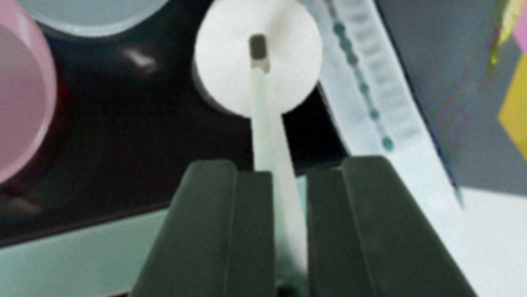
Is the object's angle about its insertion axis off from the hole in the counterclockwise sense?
Yes.
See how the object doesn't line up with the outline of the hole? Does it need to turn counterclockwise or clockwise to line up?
clockwise
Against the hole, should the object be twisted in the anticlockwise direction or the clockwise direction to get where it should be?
clockwise
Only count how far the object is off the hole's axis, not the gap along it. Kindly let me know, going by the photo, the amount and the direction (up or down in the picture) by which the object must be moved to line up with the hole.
Up, 3.4 mm
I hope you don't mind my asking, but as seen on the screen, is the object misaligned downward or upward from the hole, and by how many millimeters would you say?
Downward, 3.4 mm
